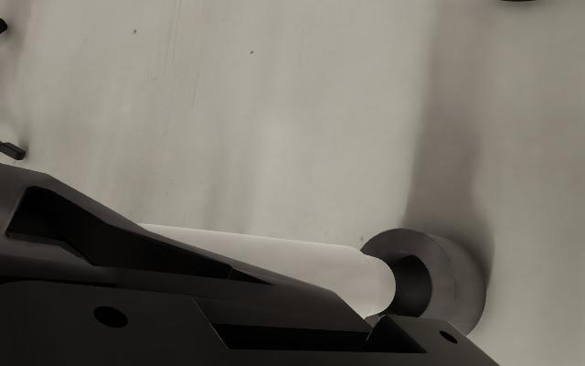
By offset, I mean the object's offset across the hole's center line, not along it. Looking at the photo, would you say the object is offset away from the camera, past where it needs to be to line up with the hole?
Yes

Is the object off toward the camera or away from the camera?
away from the camera

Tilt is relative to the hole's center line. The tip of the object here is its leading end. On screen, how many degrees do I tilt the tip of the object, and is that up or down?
3.2°, down
